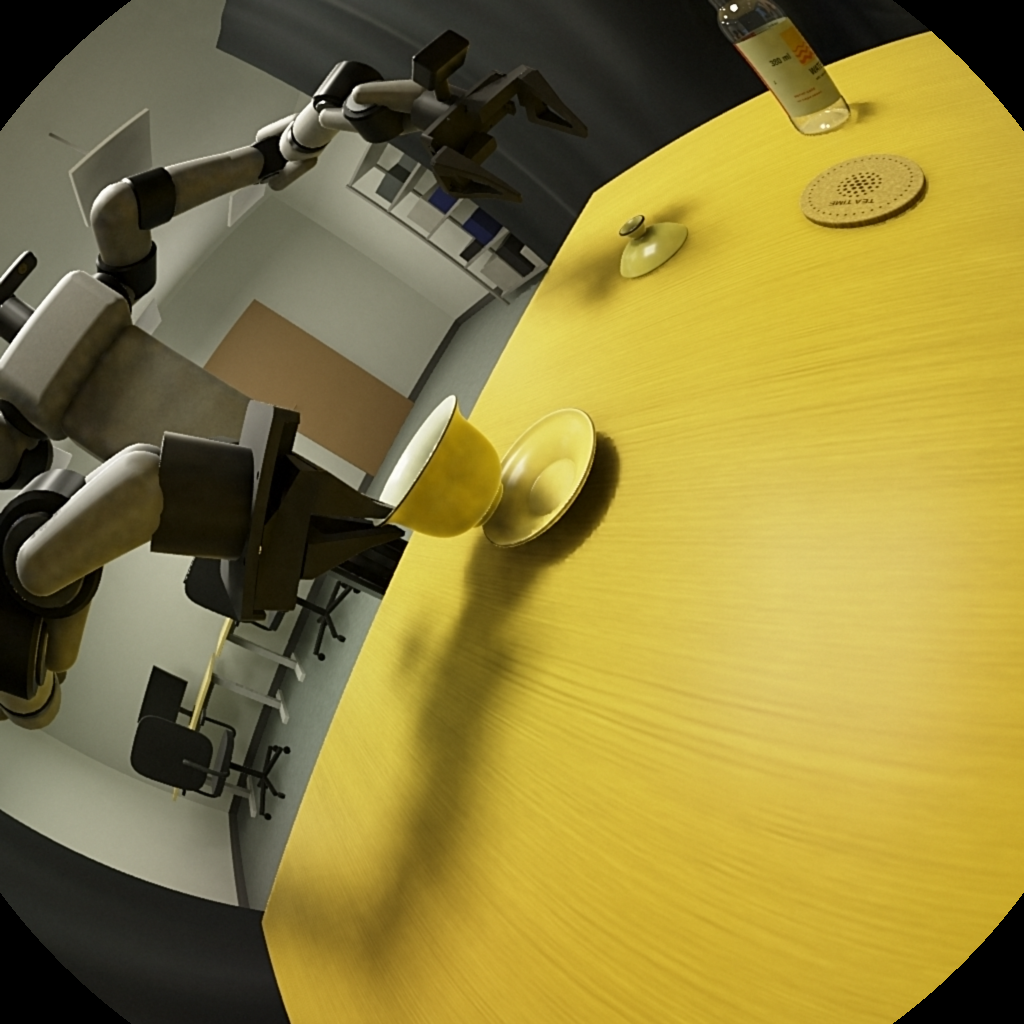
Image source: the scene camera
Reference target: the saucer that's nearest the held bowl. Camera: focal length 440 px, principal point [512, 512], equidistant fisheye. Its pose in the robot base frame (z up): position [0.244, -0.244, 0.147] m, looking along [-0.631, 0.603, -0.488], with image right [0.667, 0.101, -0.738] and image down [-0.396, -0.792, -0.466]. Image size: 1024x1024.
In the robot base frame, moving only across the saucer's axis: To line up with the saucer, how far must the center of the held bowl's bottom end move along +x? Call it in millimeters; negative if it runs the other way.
+35.7

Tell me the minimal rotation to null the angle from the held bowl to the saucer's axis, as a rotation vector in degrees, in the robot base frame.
[3, 5, 0]

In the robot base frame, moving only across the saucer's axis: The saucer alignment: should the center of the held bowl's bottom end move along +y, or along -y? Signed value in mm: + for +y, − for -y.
+8.3

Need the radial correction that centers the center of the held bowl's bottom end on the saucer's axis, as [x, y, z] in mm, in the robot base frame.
[35.7, 8.3, 0.0]

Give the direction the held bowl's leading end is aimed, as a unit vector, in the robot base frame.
[0.09, -0.06, -0.99]

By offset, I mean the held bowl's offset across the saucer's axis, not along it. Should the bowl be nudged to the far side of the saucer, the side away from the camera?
No

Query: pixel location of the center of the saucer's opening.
[532, 473]

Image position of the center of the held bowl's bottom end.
[487, 505]

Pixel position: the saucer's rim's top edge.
[574, 410]

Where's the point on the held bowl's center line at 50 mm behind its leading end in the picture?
[419, 464]

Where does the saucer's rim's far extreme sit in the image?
[503, 458]

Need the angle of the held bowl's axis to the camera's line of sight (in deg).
70°

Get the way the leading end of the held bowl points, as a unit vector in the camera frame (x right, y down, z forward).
[0.79, 0.47, 0.39]

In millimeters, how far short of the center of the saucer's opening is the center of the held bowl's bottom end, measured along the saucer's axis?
4.1 mm

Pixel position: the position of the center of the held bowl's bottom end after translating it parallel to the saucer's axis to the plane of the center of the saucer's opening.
[492, 508]
